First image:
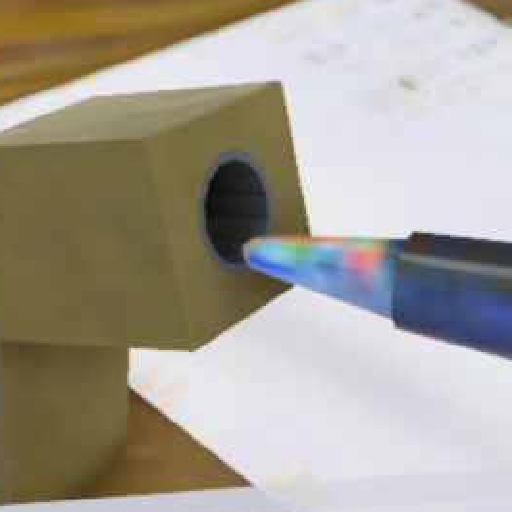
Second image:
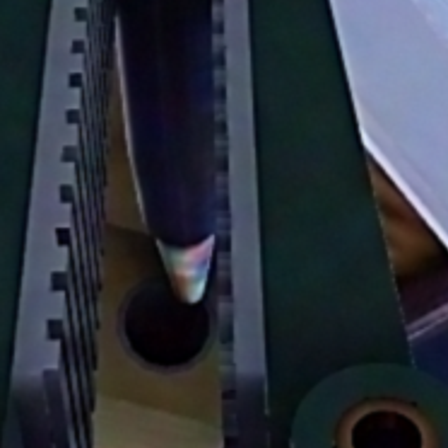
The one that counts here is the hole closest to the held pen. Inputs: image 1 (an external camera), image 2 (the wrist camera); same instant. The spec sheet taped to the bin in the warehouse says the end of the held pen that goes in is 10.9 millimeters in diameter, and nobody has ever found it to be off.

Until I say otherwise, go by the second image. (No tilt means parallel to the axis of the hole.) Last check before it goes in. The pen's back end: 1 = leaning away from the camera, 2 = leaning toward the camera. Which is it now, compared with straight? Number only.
1
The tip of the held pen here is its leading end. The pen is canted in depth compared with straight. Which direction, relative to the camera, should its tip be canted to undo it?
Away from the camera
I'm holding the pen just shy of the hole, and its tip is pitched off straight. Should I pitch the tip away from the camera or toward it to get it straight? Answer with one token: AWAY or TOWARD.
AWAY
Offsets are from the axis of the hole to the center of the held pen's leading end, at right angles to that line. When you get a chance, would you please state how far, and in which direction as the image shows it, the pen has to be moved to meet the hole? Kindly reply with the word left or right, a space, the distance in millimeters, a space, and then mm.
left 2 mm
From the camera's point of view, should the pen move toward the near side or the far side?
Toward the near side.
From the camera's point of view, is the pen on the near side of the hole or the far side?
The far side.
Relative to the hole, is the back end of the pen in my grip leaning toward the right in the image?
No
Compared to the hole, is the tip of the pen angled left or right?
Right.
